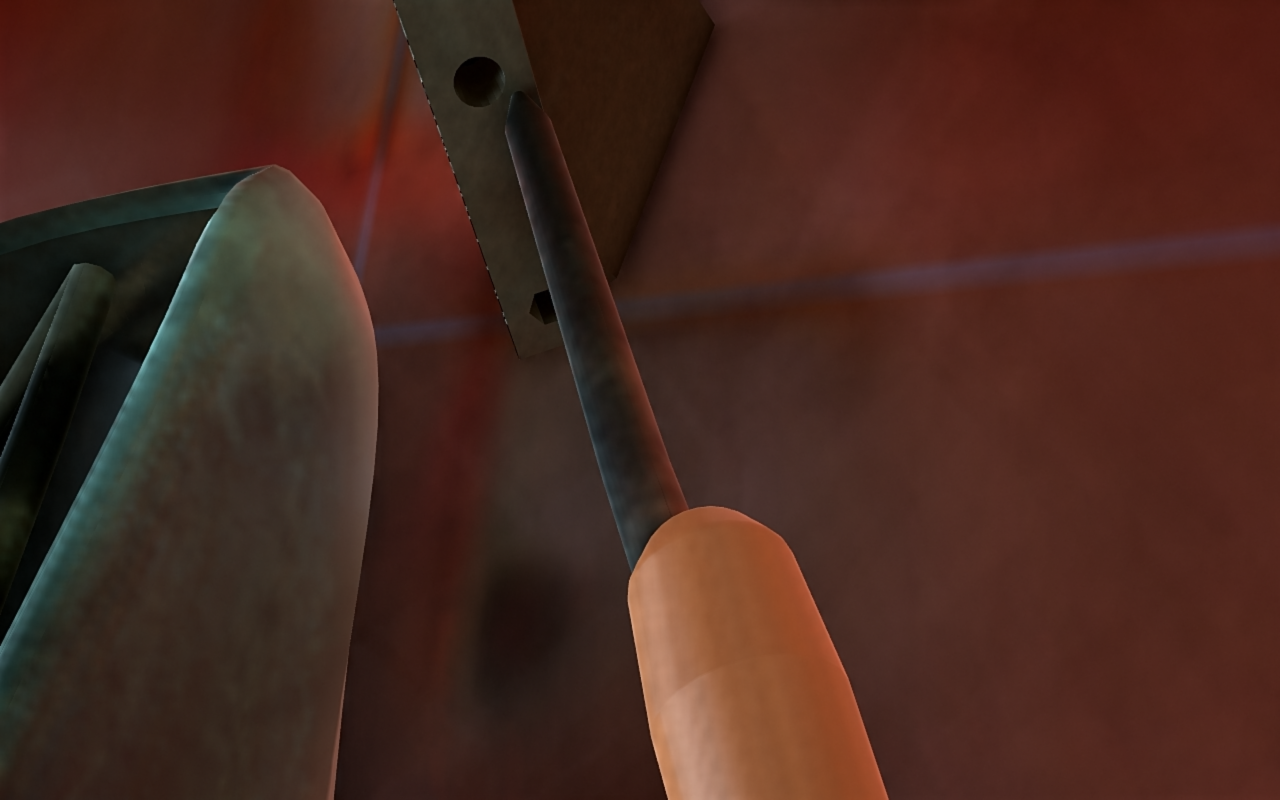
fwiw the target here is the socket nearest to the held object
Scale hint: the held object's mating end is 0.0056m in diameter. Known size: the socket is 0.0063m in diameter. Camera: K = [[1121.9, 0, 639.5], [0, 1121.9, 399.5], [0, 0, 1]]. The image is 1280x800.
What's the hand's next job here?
Tilt the held object's rear end 5° to the right and 4° toward the viewer, pivoting on its leading end. Move the held object 4 mm to the left and 4 mm toward the viewer. Then guide it straight in.
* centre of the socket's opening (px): x=479, y=82
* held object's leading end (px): x=519, y=98
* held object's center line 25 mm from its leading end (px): x=550, y=206
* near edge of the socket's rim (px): x=468, y=58
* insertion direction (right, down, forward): [-0.26, -0.58, 0.77]
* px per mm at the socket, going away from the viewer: 8.1
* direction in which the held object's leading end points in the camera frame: [-0.21, -0.66, 0.73]
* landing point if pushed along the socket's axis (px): x=517, y=95
